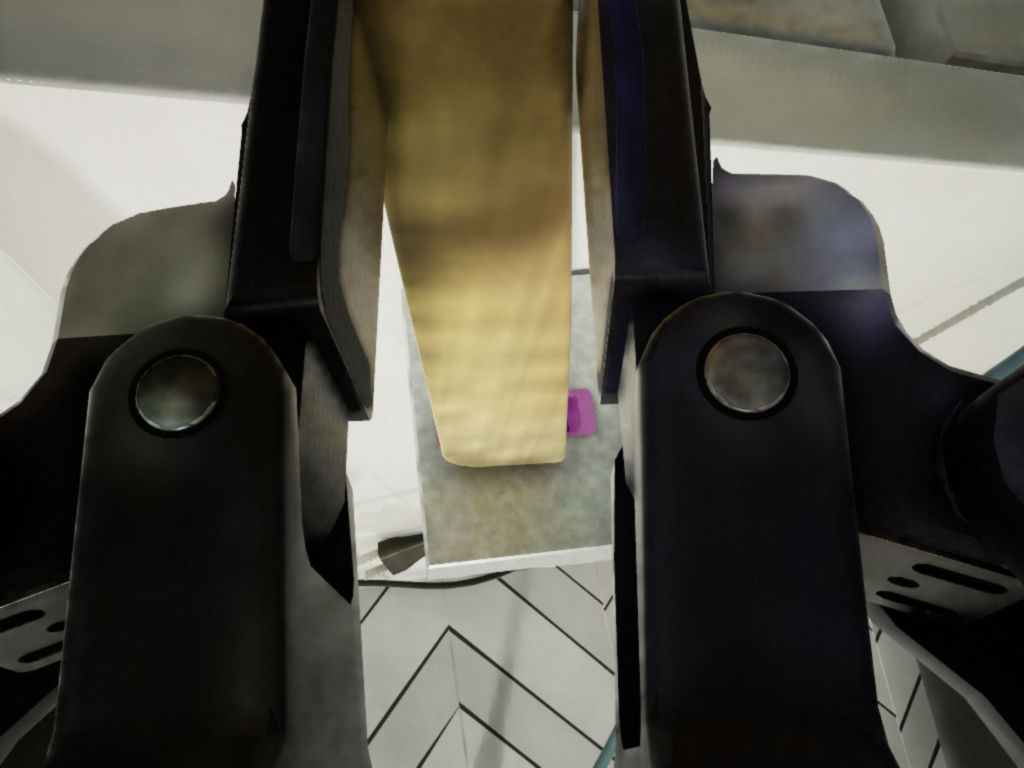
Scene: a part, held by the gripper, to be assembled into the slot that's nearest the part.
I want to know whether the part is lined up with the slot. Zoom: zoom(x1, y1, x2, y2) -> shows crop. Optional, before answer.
zoom(410, 340, 690, 620)
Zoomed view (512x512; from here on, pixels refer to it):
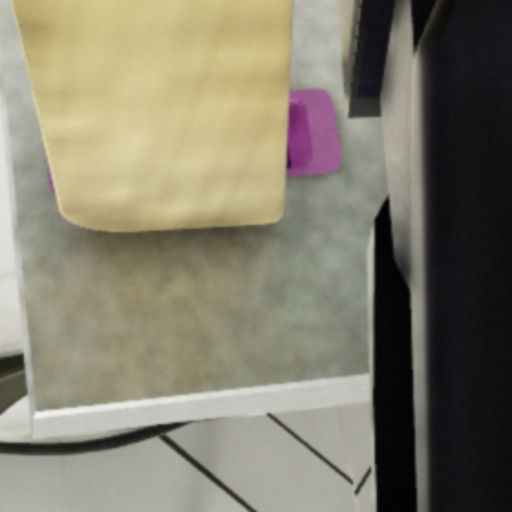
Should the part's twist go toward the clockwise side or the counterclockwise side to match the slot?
counterclockwise
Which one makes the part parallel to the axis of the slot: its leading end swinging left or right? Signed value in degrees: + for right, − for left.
-4.8
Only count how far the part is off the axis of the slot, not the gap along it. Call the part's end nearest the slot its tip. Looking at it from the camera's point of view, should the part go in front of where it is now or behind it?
behind
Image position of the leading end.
[170, 208]
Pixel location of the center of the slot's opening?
[193, 142]
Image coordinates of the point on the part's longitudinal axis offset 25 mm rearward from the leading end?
[168, 153]
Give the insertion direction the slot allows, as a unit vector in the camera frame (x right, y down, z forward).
[-0.09, 0.32, 0.94]
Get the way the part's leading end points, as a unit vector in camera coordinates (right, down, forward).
[0.00, 0.33, 0.94]
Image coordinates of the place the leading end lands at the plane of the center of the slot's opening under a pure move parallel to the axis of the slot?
[169, 210]
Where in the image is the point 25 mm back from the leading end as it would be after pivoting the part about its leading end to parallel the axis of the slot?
[187, 155]
